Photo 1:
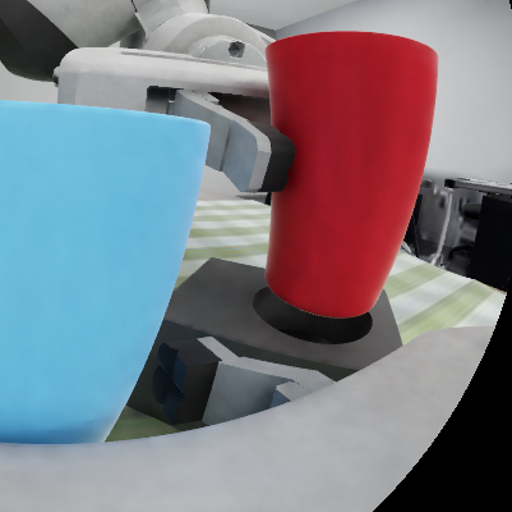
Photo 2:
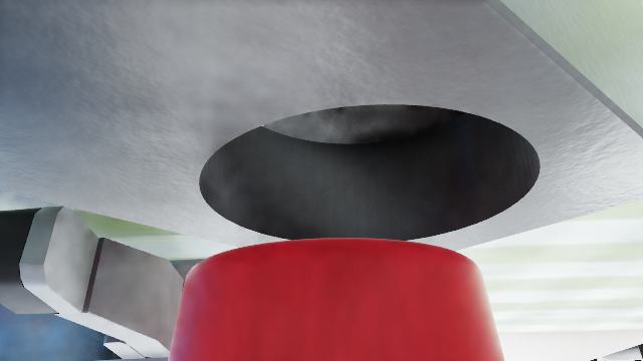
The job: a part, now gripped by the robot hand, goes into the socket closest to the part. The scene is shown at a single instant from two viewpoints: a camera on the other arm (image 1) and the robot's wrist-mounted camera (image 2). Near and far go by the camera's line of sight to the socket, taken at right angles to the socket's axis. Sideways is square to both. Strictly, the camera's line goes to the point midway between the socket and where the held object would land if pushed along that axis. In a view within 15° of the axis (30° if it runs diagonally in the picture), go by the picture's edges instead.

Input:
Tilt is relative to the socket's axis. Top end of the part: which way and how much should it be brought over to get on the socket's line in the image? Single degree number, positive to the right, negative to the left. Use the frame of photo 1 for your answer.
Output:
-2°
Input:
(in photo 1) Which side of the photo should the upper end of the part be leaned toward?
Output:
The left.
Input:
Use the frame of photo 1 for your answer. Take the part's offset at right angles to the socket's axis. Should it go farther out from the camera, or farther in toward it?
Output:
Farther out from the camera, 8.0 mm.
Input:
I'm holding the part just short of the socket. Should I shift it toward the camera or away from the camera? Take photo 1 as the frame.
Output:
I should shift it away from the camera.
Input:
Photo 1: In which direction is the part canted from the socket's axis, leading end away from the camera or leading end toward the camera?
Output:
away
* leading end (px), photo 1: [320, 288]
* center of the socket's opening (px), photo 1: [313, 309]
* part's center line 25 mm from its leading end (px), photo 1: [337, 222]
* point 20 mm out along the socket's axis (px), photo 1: [326, 261]
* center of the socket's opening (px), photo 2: [366, 193]
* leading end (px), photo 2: [332, 272]
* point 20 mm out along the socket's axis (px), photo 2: [373, 315]
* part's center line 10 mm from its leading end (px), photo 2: [334, 335]
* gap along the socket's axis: 11.8 mm
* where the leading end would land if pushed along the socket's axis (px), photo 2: [331, 206]
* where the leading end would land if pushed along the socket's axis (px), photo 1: [311, 317]
